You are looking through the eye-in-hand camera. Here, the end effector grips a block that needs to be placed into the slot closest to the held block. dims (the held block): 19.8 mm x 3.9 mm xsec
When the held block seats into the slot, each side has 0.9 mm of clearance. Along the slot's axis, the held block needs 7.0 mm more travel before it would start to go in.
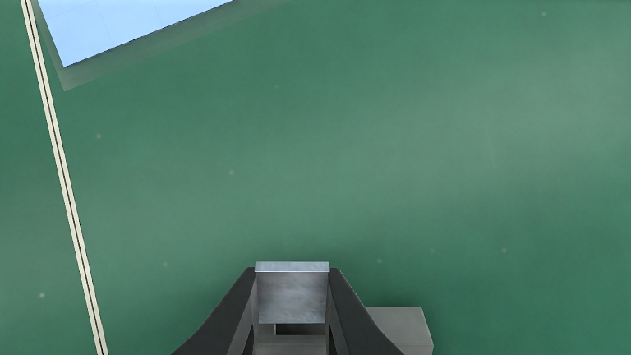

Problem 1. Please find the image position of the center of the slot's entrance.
(310, 327)

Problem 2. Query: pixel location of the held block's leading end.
(292, 318)

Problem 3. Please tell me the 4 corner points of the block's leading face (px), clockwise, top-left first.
(258, 312), (326, 312), (326, 323), (257, 323)

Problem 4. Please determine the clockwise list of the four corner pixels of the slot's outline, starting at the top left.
(275, 320), (344, 320), (346, 335), (273, 335)

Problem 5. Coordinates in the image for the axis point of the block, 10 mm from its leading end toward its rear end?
(292, 293)

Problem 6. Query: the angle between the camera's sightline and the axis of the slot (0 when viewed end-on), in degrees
41

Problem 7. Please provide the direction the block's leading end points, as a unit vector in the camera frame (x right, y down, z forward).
[-0.03, 0.86, 0.50]

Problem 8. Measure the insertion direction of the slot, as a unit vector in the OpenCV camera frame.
[-0.02, 0.88, 0.47]

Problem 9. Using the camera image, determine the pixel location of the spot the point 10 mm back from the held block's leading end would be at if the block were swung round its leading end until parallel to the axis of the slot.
(292, 292)

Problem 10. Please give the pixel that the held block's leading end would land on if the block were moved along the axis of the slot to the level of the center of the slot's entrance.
(292, 334)

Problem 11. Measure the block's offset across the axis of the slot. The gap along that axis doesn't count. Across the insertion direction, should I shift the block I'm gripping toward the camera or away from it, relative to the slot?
I should shift it away from the camera.

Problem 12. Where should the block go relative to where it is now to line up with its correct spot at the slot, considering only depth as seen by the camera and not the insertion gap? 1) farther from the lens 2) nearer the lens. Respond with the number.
1

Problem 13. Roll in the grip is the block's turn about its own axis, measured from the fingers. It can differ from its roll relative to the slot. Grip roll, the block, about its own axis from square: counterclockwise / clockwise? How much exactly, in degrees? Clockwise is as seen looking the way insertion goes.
0°

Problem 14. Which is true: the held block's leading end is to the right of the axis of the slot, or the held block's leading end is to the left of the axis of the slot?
Left

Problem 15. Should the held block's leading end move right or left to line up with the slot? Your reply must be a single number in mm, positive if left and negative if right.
-5.2
